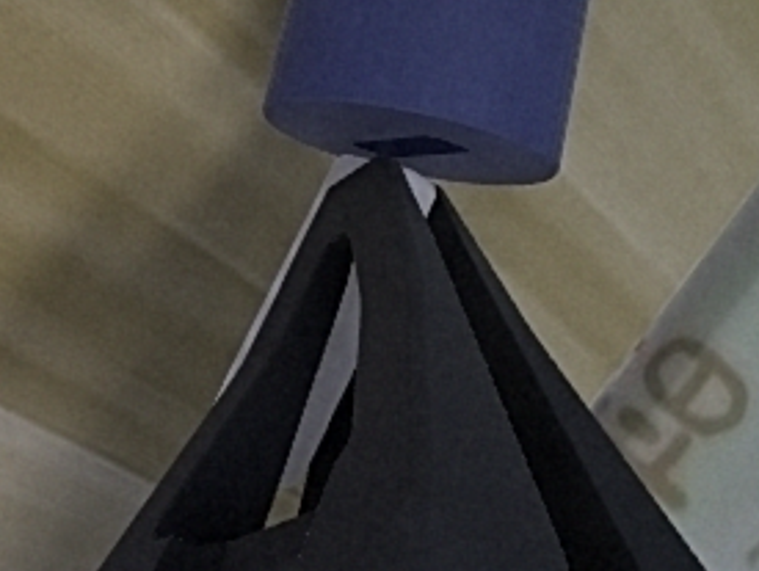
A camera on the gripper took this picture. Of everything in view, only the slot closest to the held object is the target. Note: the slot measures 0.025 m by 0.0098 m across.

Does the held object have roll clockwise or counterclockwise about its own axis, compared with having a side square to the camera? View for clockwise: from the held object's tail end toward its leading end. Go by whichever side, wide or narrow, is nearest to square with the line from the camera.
clockwise
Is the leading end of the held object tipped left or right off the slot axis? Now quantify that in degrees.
13.8° right
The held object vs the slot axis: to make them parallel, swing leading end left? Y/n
yes
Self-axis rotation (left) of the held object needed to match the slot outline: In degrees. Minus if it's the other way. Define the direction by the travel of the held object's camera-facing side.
+0.6
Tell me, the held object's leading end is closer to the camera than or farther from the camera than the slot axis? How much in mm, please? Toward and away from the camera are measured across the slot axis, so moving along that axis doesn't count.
Unclear from this view: somewhere between 7.0 mm closer and 3.0 mm farther. A closer look or another angle would help.
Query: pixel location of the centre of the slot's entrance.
(408, 147)
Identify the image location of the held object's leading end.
(388, 167)
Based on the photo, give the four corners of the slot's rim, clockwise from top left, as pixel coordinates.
(346, 143), (430, 134), (476, 152), (389, 158)
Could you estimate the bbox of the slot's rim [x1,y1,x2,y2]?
[346, 134, 476, 158]
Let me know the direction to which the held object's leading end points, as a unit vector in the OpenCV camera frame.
[0.43, -0.89, 0.15]
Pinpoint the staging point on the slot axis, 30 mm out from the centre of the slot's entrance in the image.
(372, 319)
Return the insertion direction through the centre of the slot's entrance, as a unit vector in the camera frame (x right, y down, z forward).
[0.21, -0.96, 0.19]
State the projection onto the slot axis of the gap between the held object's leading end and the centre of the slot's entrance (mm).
4.8
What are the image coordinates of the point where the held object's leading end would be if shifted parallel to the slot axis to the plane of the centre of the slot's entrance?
(394, 139)
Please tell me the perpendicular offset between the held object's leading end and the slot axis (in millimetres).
4.7
